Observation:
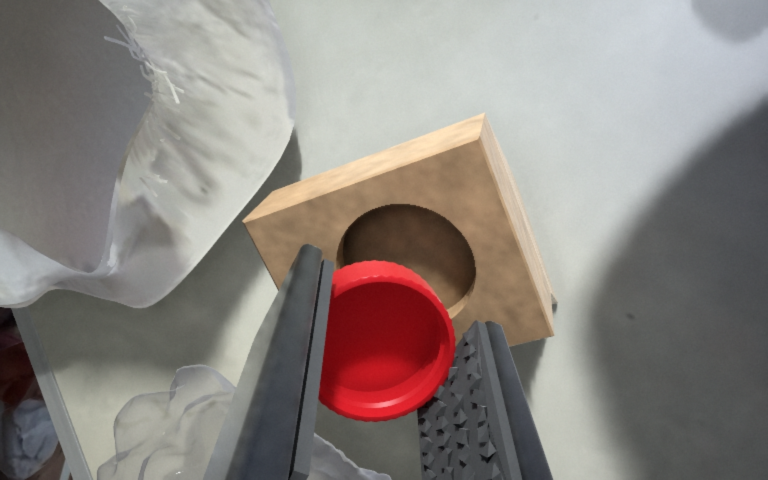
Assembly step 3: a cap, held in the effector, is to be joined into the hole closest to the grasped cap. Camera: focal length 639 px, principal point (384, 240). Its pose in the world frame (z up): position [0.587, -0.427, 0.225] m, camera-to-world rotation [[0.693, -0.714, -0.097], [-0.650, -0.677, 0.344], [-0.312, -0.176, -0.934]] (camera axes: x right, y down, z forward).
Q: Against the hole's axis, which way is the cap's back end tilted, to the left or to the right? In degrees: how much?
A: 15 deg right

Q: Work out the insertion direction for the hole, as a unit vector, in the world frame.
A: [0.34, 0.46, -0.82]

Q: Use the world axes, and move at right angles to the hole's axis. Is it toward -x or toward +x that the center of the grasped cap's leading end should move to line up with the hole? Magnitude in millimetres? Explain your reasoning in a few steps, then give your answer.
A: Move to the right ≈ 2.4 mm, along [0.40, -0.86, -0.32]
Move away from the viewer ≈ 1.4 mm, along [-0.85, -0.22, -0.47]
x: 2.4 × 0.4 + 1.4 × -0.85 = -0.2 mm
=> 0.2 mm -x

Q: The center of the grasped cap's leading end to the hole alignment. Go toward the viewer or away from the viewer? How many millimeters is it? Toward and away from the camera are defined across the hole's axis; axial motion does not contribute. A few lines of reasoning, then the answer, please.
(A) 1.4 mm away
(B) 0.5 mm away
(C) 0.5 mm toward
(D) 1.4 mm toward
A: Leading end at (371, 328), hole at (404, 270)
Gap along the axis ≈ 31.7 mm
Pushed straight in, it lands at (397, 262)
Its miss has a component of 4.8 px toward the viewer
Scale that way ≈ 3.48 px/mm
Offset = 4.8 / 3.48 = 1.4 mm
=> A

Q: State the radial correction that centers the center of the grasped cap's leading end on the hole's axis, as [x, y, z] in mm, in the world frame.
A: [-0.2, -2.3, -1.4]

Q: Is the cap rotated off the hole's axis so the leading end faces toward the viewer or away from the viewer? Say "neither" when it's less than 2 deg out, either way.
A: away

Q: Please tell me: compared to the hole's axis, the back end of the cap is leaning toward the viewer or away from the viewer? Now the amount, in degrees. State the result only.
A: 16 deg toward
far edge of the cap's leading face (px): (352, 393)
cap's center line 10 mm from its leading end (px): (377, 348)
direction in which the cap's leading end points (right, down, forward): [-0.14, -0.24, 0.96]
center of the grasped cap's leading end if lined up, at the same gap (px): (379, 337)
